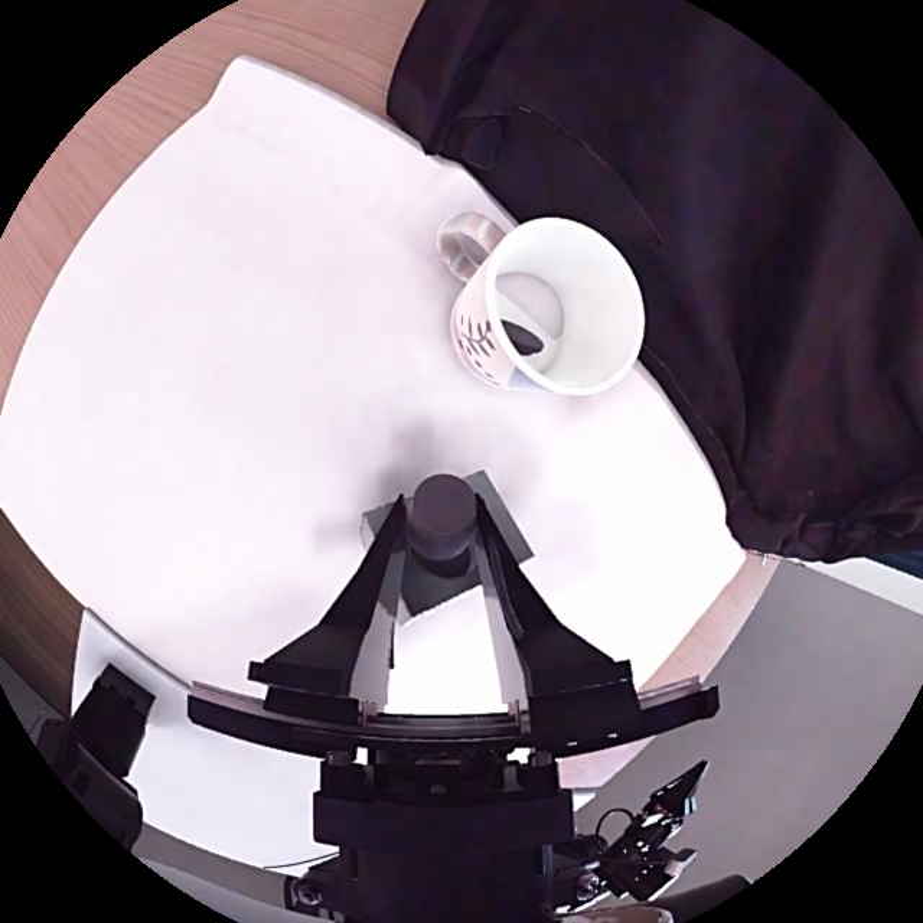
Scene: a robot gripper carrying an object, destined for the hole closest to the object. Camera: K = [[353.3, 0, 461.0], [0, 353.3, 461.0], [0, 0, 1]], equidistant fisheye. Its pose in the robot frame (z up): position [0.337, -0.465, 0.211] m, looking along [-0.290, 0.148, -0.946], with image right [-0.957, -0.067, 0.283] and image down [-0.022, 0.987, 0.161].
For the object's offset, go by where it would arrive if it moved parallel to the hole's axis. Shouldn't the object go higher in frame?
No
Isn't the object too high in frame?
Yes
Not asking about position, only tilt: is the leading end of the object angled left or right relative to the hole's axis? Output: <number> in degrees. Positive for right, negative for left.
8
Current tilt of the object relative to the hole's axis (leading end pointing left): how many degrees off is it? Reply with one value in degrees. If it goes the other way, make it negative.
-8
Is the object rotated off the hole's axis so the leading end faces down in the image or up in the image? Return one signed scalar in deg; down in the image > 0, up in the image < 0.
-9
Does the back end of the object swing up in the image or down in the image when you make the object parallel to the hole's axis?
up
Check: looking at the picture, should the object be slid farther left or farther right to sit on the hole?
Farther right
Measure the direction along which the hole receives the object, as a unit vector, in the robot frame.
[0.01, 0.65, -0.76]
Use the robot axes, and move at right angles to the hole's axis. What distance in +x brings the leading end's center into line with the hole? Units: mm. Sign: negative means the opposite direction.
-5
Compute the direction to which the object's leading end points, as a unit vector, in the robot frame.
[-0.16, 0.53, -0.83]
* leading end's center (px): (438, 526)
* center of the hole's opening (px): (447, 541)
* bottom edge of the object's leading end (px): (437, 560)
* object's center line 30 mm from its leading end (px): (443, 507)
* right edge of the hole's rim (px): (483, 544)
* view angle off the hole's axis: 24°
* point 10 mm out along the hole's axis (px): (452, 533)
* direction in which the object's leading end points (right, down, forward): [-0.12, 0.40, 0.91]
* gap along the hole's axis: 7 mm
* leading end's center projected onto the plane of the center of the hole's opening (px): (435, 532)
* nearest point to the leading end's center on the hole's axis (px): (451, 535)
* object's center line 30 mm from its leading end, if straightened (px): (456, 495)
